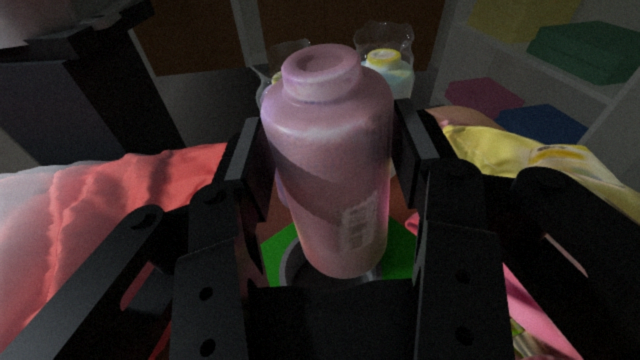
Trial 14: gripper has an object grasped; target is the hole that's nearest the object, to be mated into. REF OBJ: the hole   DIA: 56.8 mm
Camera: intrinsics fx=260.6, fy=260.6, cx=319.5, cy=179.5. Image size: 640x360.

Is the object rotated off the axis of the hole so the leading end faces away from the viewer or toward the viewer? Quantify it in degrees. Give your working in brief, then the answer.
If it were straight, the object would be seen about 32° from end-on
It's seen about 29° from end-on
Its top leans 32 - 29 = 3° toward the viewer, so its leading end points away from the viewer
Answer: away, 3 degrees
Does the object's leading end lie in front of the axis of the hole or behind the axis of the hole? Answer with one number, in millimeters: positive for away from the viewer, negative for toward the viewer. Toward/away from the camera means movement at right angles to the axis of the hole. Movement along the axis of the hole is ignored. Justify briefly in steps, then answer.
Leading end at [343, 239], hole at [330, 267]
Gap along the axis ≈ 4.2 mm
Pushed straight in, it lands at [343, 242]
Its miss has a component of 25.0 px away from the viewer
Scale that way ≈ 1.4 px/mm
Offset = 25.0 / 1.4 = 17.9 mm
Answer: 17.9
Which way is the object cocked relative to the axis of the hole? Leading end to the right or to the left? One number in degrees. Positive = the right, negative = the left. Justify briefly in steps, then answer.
Leading end at [343, 239]
50 mm back along its center line: [337, 192]
If it were straight, that would be at [346, 187]
The difference has a component of 8.4 px to the left
At about 1.92 px/mm, that's 8.4 / 1.92 = 4.4 mm
Its top leans asin(4.4 / 50) = 5° that way, so its leading end points to the right
Answer: 5
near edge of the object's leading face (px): [344, 279]
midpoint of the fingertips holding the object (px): [328, 134]
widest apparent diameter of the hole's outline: 91 px
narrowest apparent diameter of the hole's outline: 86 px
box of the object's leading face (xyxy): [304, 206, 384, 279]
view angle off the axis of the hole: 26 degrees
